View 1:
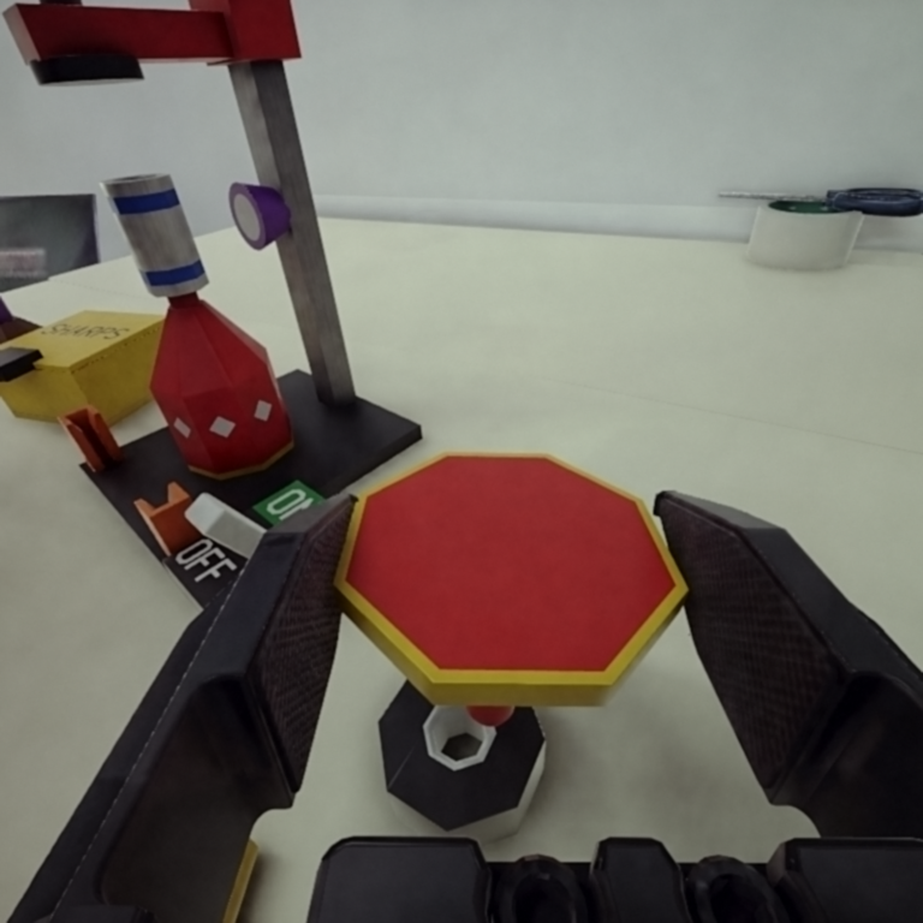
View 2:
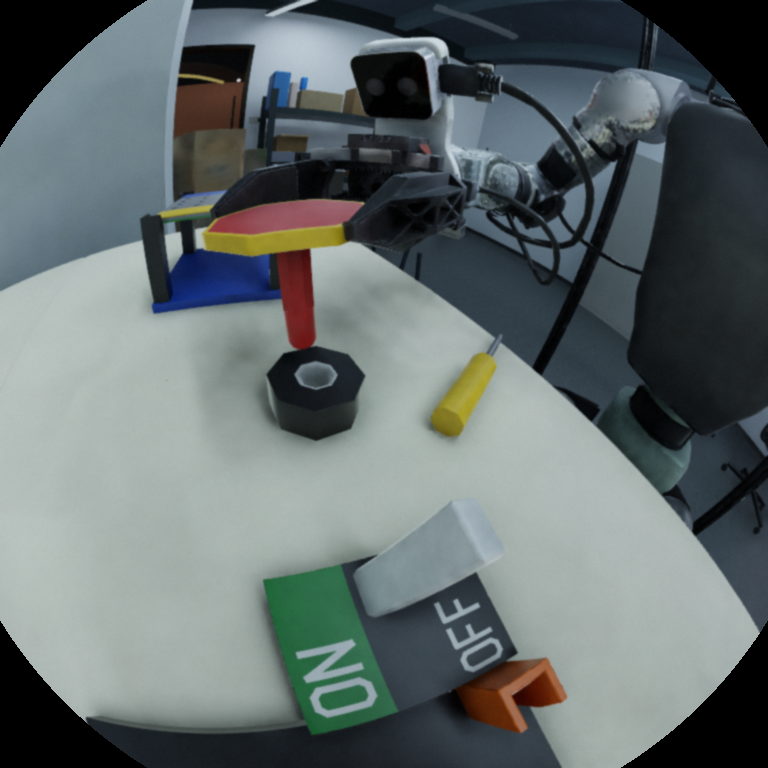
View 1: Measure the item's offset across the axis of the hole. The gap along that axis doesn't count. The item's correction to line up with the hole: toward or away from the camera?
Away

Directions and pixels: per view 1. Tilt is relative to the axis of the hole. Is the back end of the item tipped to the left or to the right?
right

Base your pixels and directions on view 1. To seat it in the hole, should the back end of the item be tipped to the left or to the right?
left

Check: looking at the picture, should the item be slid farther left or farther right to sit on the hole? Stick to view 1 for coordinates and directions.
Farther left

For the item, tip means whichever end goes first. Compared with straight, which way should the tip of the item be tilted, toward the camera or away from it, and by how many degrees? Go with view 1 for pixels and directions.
Away from the camera, 3°

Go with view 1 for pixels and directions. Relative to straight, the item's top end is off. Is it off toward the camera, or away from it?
away
